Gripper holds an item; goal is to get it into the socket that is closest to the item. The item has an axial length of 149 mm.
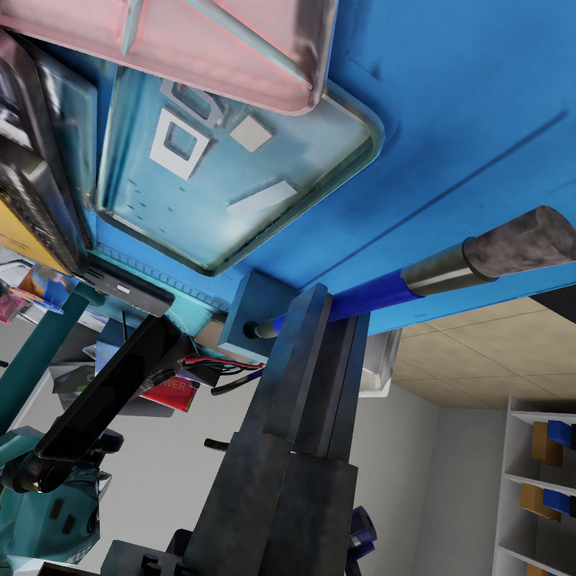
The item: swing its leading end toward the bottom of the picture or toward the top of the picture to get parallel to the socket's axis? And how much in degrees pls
1° down

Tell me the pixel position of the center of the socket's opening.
(252,330)

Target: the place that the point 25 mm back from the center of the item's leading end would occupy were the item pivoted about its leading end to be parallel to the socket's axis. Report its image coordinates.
(279,324)

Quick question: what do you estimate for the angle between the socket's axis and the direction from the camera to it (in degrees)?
20

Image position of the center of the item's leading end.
(261,331)

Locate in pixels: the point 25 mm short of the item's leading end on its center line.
(279,325)

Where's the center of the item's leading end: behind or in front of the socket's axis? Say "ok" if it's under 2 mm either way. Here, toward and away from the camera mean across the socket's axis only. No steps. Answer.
Behind

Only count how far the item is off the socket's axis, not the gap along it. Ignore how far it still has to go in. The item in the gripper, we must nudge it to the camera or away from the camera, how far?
To the camera, 3.4 mm.

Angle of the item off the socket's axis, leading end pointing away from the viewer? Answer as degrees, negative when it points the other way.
+1

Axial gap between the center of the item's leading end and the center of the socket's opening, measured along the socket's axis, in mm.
3.2 mm
